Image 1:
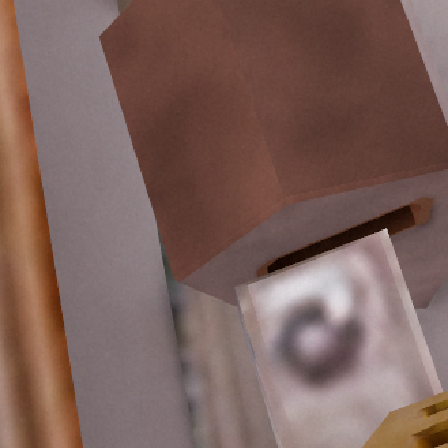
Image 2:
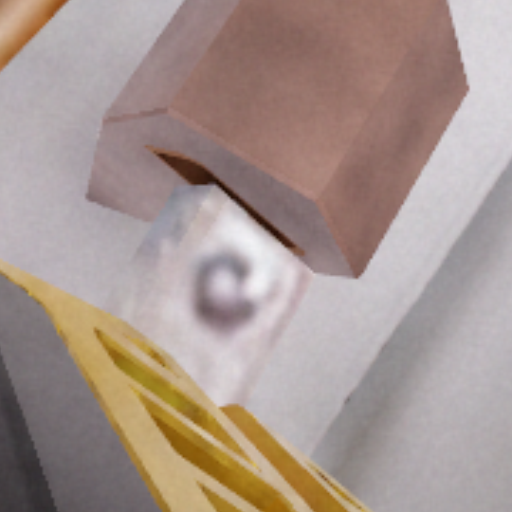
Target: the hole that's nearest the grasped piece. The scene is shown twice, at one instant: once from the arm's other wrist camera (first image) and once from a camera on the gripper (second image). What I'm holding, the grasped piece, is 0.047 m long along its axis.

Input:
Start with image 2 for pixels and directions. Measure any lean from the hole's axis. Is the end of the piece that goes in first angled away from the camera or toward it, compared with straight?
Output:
away

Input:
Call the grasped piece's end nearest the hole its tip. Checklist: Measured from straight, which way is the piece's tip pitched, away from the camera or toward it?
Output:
The tip is pitched 4° away from the camera.

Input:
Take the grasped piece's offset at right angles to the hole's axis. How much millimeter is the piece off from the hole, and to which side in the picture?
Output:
3.7 mm to the right

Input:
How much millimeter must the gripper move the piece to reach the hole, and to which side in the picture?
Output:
3.7 mm to the left

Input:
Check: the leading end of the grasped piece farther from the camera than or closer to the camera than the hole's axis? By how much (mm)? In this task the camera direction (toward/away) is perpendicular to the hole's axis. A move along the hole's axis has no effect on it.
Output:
closer, 10.7 mm

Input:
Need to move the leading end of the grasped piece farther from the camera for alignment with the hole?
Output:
yes
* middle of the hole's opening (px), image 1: [340, 244]
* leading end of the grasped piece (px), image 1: [306, 263]
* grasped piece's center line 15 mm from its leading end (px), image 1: [355, 417]
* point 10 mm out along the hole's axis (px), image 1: [372, 336]
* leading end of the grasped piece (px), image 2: [253, 224]
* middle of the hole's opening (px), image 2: [226, 200]
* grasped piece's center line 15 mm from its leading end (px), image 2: [180, 353]
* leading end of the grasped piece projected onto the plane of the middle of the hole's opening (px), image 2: [273, 192]
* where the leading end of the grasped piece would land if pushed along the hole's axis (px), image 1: [293, 224]

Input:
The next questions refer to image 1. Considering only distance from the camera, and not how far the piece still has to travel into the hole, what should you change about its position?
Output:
Move it farther from the camera
